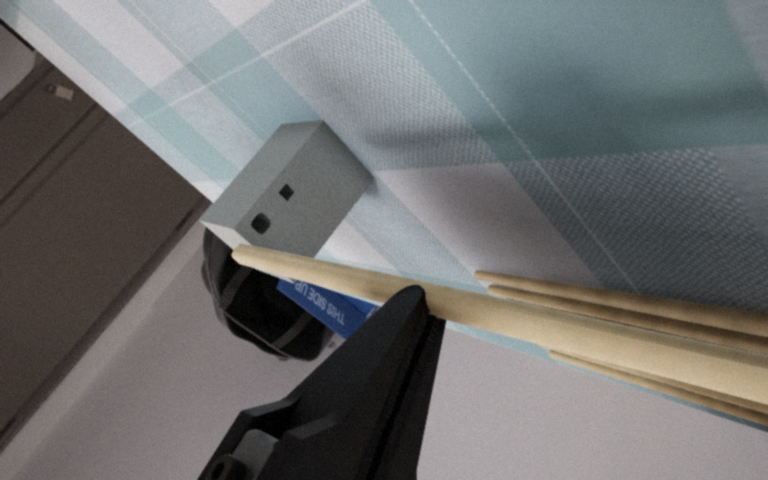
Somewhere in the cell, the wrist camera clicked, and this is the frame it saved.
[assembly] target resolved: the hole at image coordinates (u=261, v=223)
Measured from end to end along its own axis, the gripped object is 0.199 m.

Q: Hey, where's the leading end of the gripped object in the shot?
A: (241, 253)
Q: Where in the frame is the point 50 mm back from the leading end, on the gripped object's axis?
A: (314, 271)
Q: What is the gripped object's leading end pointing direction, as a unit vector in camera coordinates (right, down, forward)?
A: [-0.55, -0.07, 0.83]
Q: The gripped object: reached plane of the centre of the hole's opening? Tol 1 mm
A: no
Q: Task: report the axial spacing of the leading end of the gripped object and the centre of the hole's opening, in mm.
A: 26 mm
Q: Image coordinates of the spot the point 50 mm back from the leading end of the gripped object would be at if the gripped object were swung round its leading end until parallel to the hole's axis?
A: (318, 280)
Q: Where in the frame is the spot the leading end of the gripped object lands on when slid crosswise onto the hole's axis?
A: (293, 230)
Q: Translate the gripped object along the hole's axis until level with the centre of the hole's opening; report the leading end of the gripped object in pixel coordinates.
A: (212, 244)
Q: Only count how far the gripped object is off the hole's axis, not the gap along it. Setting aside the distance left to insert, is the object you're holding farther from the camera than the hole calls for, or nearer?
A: Nearer
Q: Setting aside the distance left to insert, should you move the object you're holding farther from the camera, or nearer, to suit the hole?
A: Farther
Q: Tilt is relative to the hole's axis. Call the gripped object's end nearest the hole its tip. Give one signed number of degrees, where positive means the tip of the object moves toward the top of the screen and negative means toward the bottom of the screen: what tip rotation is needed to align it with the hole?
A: 2
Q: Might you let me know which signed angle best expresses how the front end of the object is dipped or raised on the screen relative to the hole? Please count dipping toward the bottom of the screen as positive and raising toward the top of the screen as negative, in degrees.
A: +2°
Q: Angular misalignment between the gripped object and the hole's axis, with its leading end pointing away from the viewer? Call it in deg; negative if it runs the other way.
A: 2
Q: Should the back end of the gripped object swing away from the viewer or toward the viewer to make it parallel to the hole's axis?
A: away
